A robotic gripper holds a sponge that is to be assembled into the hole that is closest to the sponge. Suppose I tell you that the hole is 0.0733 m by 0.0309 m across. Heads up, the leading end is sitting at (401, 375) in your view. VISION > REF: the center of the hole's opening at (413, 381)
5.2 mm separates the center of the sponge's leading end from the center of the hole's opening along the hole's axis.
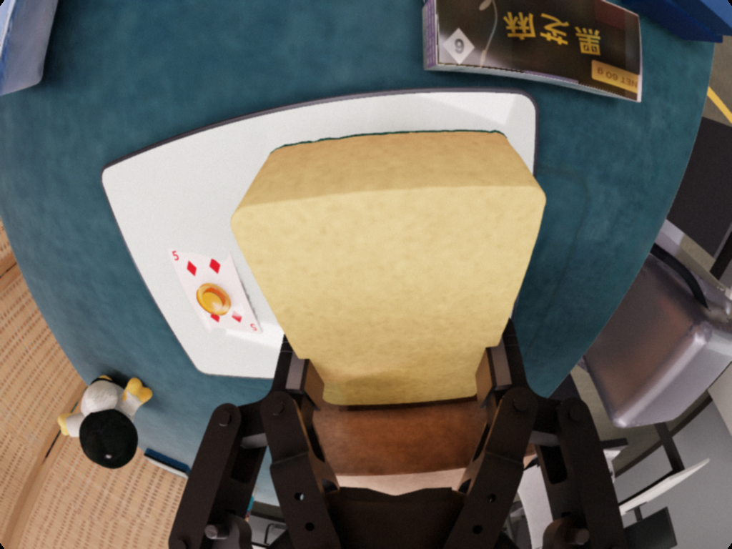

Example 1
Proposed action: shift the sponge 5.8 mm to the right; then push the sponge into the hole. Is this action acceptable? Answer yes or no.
No. Tilt the sponge's back end 13 degrees further from the camera, pivoting on its leading end. Then make that move, and push it straight in.

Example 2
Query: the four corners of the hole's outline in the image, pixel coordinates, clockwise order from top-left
(342, 362), (477, 351), (492, 398), (338, 411)

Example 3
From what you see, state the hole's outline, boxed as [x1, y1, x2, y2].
[338, 351, 492, 411]

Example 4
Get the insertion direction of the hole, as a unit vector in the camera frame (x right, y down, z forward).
[0.11, 0.82, 0.56]

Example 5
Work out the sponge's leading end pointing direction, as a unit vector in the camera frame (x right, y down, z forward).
[0.12, 0.68, 0.73]

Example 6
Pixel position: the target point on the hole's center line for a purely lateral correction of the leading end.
(413, 375)

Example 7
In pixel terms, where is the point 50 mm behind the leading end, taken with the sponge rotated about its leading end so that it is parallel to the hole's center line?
(397, 295)

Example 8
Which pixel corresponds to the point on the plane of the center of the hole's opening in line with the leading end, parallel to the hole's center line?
(402, 381)
